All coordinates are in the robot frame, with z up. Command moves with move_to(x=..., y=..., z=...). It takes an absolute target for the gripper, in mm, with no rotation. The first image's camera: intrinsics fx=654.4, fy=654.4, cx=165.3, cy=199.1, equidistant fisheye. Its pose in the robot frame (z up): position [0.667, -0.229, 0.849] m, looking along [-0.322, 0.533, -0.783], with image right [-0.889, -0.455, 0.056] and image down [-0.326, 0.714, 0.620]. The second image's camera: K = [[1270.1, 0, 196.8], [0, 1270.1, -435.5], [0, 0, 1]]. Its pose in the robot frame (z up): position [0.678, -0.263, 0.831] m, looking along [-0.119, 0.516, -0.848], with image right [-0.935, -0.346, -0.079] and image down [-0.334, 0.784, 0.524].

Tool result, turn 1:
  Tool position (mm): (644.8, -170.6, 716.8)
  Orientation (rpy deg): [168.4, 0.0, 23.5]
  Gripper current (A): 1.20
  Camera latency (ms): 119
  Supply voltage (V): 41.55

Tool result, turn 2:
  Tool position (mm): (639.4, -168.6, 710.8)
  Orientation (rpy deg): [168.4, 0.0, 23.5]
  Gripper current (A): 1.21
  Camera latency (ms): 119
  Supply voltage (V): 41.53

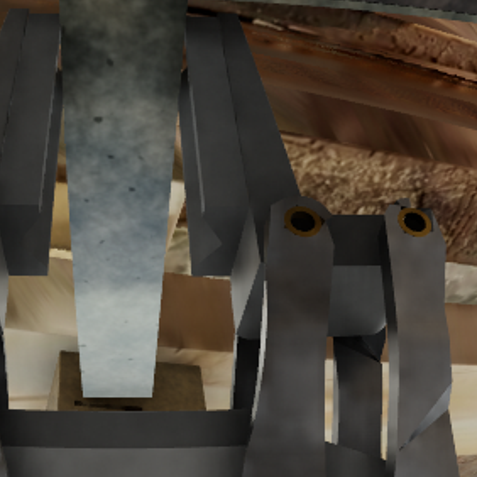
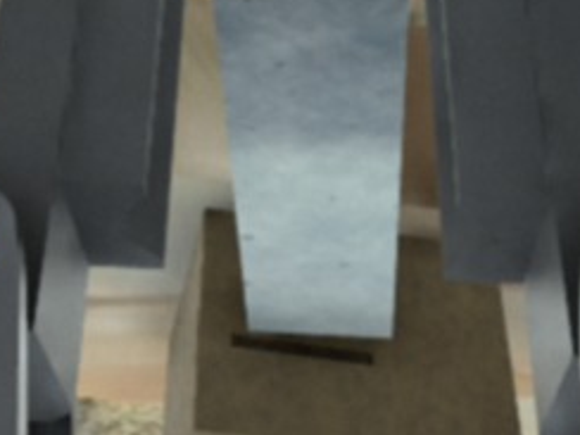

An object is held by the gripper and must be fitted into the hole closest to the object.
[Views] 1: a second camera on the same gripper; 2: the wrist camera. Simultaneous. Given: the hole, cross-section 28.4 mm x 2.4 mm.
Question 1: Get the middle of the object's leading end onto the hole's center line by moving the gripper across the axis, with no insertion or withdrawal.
move_to(x=641.2, y=-168.2, z=710.6)
